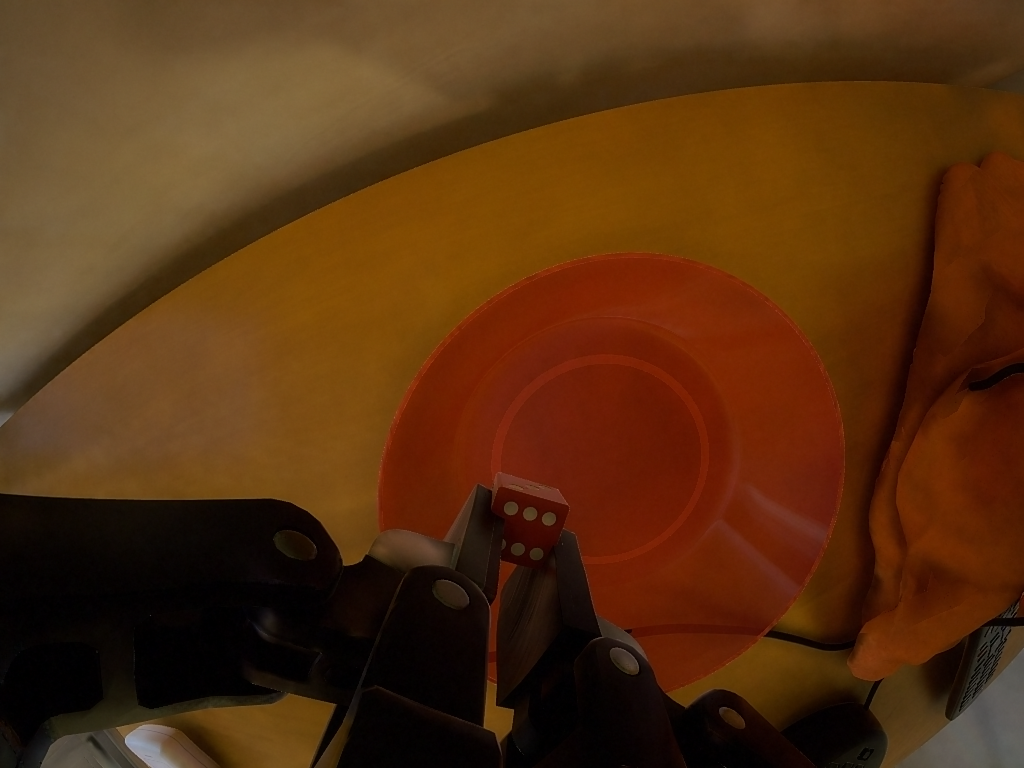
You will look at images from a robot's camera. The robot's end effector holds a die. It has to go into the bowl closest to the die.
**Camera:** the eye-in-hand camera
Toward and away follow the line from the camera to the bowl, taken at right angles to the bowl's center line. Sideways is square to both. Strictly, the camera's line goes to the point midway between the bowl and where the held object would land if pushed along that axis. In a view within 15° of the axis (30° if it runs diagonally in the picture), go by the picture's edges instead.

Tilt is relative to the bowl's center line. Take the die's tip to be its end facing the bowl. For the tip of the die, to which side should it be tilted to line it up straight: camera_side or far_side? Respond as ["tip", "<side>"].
["tip", "camera_side"]

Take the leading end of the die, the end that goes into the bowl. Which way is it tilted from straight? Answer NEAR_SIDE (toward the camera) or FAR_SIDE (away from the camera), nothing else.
FAR_SIDE

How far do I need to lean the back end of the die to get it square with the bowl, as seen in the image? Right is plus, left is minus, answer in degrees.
-5°

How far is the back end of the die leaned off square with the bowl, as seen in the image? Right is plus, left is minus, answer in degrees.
5°

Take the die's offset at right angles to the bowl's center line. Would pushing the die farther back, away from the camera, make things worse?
No

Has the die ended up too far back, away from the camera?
No

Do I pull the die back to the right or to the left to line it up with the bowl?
right

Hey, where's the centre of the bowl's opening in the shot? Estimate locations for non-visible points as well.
(639, 516)

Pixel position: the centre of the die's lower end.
(518, 510)

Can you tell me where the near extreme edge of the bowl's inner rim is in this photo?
(546, 270)

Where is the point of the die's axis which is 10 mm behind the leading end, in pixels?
(522, 524)

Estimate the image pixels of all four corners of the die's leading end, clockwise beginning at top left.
(496, 470), (559, 488), (538, 547), (477, 530)

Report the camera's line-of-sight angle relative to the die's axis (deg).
18

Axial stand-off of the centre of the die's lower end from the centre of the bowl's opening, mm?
1.1 mm

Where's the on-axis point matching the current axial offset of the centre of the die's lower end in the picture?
(640, 518)

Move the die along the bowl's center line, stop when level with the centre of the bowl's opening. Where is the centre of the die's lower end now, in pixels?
(518, 508)
